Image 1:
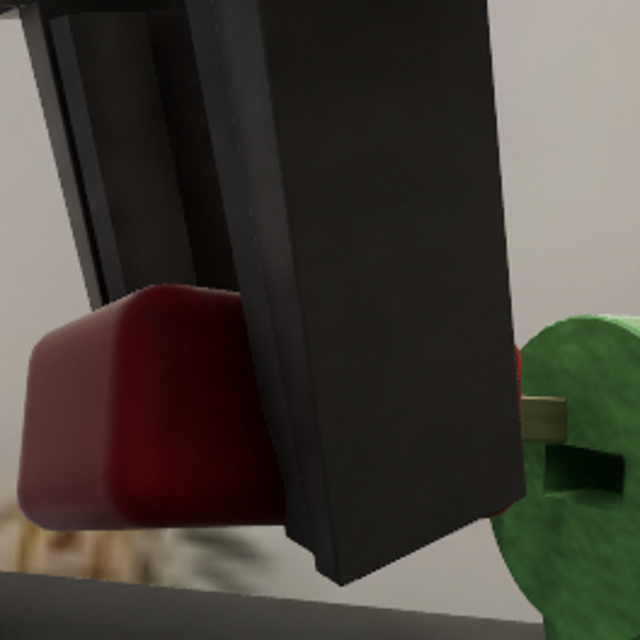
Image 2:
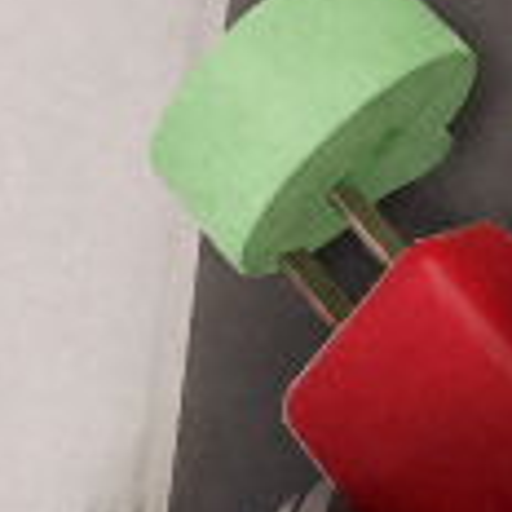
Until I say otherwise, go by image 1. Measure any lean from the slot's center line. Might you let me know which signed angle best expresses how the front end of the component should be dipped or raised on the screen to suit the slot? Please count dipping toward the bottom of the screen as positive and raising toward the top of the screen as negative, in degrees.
-4°
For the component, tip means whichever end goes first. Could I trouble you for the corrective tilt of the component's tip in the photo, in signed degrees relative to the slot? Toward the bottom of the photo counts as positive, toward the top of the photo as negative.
-4°
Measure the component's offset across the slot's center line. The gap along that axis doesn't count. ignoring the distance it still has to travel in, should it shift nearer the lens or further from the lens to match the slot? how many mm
nearer the lens, 6.9 mm
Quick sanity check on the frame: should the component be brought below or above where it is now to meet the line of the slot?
Below
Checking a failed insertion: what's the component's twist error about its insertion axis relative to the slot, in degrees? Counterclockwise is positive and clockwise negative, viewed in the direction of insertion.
10°
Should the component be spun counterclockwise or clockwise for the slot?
Clockwise
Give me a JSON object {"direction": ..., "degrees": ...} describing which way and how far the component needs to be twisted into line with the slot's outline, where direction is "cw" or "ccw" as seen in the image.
{"direction": "cw", "degrees": 10}
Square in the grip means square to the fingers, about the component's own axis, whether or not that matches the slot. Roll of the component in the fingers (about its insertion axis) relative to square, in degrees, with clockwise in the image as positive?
-15°
